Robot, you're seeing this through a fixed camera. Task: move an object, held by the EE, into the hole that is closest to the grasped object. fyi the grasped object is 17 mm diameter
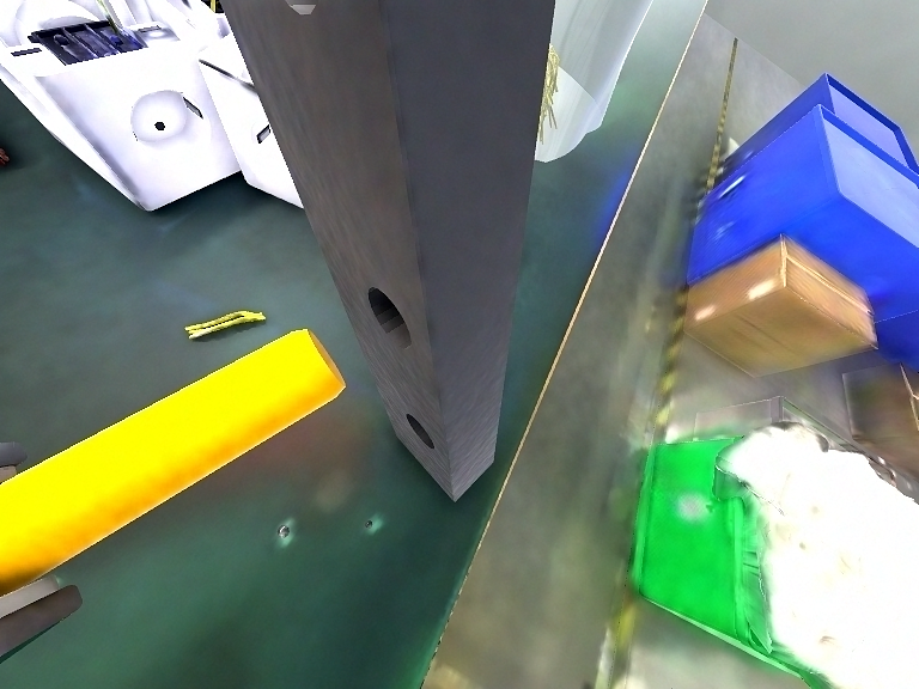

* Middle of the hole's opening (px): (389, 319)
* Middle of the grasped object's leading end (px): (327, 358)
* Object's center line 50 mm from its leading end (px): (68, 504)
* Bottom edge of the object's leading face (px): (346, 388)
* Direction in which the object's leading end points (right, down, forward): [0.82, -0.51, 0.27]
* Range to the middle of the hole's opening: 8.0 cm
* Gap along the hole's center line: 0.0178 m
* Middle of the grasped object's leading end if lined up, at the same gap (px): (325, 357)
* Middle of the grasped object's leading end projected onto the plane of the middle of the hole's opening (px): (392, 319)
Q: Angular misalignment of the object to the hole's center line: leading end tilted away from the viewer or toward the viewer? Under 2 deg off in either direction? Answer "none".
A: Toward
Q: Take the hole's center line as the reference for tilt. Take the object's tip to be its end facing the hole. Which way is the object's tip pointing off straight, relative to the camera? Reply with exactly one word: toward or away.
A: toward
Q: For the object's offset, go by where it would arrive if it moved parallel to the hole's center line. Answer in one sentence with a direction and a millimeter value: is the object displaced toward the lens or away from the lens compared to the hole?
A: It is displaced 2.3 mm toward the lens.
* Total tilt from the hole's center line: 12 deg
